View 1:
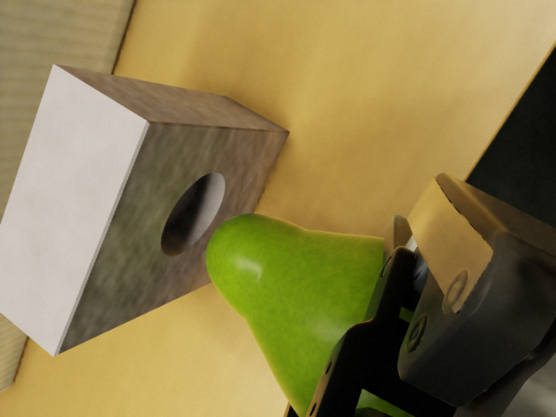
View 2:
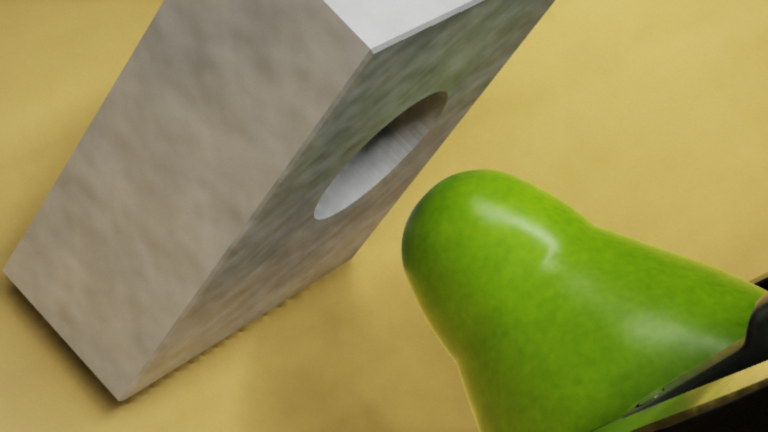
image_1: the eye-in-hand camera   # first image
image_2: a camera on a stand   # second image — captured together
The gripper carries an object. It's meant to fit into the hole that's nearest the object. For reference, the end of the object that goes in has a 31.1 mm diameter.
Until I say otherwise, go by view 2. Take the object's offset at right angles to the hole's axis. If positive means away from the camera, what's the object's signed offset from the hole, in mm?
-2.0 mm

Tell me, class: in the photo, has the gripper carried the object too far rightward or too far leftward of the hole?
It has carried it too far rightward.

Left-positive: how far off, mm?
-1.4 mm
